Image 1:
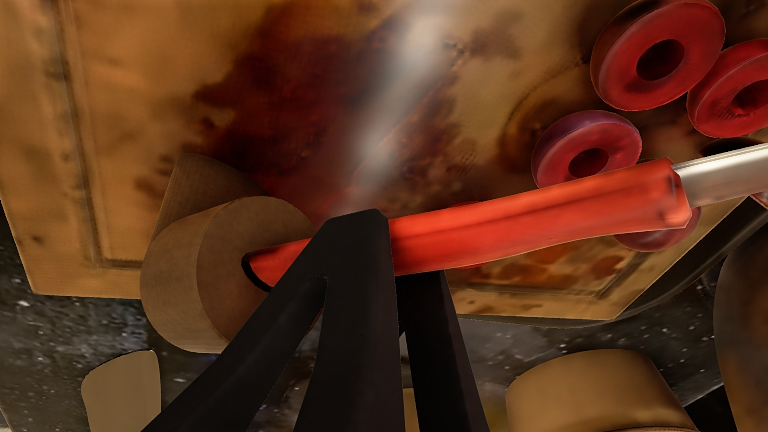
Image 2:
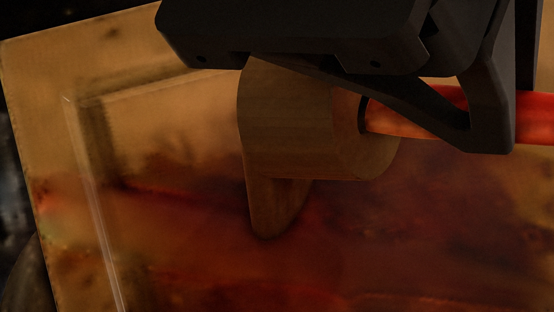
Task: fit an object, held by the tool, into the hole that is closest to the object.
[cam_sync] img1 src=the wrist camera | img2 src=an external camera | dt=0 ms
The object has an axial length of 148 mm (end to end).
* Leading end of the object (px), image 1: [271, 271]
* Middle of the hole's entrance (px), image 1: [270, 272]
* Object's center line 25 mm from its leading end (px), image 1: [343, 258]
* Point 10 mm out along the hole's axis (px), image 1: [295, 268]
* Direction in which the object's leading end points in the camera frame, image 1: [-0.77, 0.18, 0.61]
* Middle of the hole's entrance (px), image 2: [369, 106]
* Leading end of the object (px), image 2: [371, 106]
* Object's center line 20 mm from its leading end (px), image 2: [438, 111]
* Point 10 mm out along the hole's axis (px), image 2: [402, 107]
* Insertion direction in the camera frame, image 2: [-0.85, -0.02, 0.53]
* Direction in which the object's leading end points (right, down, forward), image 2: [-0.85, -0.07, 0.52]
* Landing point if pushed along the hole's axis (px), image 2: [369, 106]
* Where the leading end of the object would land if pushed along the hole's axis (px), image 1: [270, 271]

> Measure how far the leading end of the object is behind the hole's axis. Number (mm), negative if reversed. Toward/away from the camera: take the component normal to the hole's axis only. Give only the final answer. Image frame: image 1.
-0.1

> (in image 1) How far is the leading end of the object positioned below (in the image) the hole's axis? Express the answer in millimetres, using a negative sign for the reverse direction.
-0.2

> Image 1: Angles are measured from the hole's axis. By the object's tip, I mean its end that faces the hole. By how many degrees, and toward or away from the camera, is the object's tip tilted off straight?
3.0 degrees, toward the camera.

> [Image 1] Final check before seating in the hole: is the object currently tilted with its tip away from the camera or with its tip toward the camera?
It is tilted with its tip 3.0° toward the camera.

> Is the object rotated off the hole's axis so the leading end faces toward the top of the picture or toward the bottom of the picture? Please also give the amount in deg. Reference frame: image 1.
Down, 1.0°

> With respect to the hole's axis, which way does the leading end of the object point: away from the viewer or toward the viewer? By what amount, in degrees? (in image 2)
Toward, 0.8°
